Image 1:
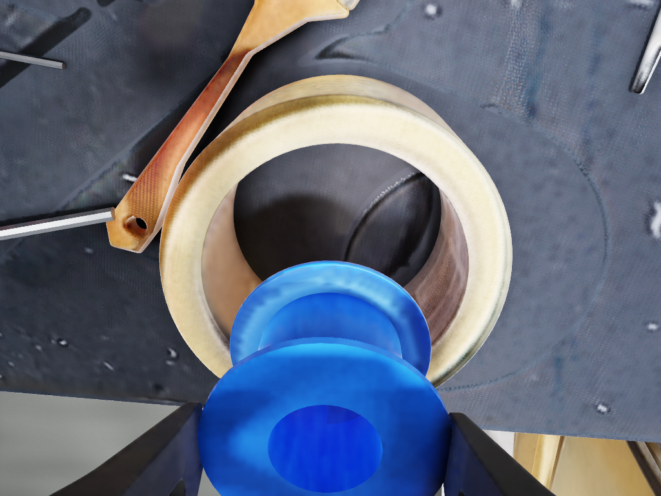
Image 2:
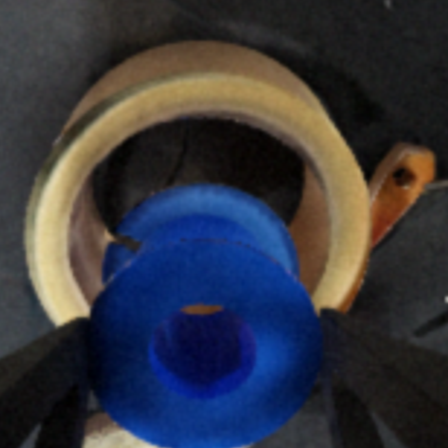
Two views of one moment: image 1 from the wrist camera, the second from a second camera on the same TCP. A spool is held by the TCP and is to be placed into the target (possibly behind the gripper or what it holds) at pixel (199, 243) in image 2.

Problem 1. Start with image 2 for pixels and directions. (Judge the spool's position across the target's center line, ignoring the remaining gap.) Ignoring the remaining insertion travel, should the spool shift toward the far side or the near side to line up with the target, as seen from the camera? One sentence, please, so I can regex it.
It should shift toward the far side.

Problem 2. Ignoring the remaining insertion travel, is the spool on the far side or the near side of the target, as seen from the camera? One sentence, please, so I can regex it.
It is on the near side.

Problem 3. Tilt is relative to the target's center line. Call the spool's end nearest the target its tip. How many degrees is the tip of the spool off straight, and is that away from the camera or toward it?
2°, away from the camera
